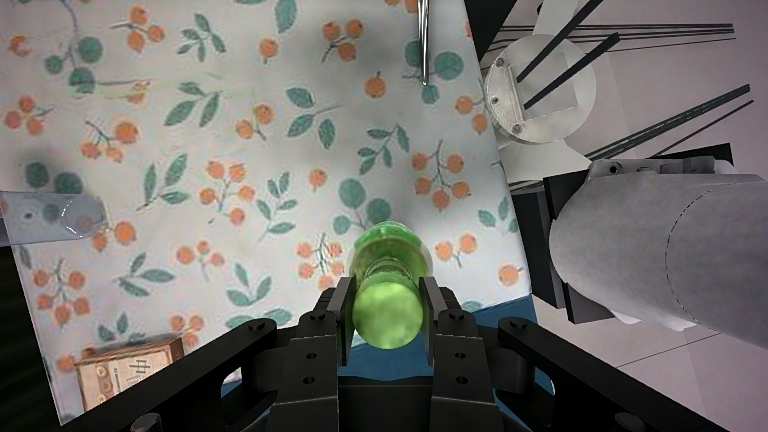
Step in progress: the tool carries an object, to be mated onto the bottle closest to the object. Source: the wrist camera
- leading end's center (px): (387, 300)
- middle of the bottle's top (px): (388, 288)
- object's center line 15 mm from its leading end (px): (387, 314)
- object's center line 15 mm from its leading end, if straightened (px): (387, 310)
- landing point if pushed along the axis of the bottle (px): (388, 288)
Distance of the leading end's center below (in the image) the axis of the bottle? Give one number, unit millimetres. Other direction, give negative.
0
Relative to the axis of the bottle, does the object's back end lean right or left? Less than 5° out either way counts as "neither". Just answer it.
neither
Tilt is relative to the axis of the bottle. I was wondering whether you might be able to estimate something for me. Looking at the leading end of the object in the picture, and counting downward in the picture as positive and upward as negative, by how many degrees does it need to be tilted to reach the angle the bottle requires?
+7°
